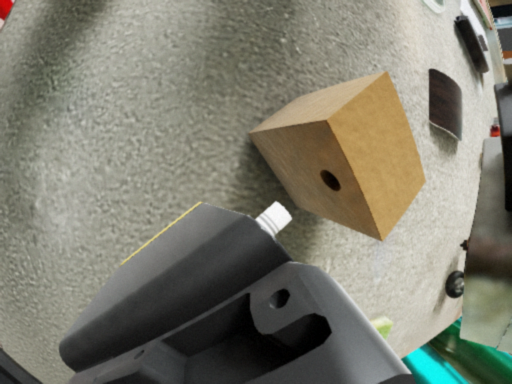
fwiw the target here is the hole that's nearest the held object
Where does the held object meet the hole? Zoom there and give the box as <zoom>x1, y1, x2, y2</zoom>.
<zoom>250, 110, 390, 250</zoom>
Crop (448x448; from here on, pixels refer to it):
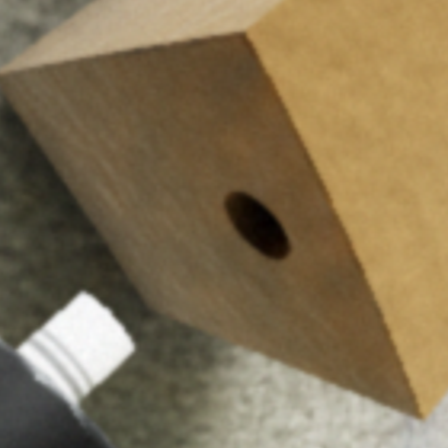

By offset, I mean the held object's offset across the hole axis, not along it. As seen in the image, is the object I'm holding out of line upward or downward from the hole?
upward

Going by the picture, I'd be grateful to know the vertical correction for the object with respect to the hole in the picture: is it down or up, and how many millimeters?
Down, 4.7 mm

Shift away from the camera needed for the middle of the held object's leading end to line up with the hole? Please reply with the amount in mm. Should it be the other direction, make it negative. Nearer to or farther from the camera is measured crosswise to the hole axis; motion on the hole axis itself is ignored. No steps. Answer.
5.5

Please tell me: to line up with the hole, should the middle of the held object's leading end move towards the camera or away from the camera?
Away

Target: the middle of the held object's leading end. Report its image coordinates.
(106, 323)

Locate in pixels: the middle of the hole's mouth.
(256, 226)

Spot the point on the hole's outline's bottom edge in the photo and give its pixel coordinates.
(286, 258)

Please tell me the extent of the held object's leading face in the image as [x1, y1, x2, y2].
[80, 293, 133, 352]

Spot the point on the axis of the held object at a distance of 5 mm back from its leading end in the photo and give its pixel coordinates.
(80, 347)

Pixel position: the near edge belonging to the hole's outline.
(271, 212)

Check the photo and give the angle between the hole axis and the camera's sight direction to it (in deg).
64°

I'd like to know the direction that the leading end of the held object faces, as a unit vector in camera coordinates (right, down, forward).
[0.75, -0.63, 0.19]

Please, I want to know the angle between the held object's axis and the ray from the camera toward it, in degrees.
77°

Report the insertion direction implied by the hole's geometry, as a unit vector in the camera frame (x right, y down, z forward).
[0.75, -0.64, 0.19]

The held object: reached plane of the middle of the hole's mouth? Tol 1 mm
No

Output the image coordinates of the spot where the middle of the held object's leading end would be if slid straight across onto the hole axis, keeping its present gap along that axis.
(122, 353)

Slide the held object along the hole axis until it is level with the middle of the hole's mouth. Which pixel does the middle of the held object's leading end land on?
(247, 192)

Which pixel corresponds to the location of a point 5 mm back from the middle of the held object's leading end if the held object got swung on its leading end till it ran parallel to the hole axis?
(80, 347)
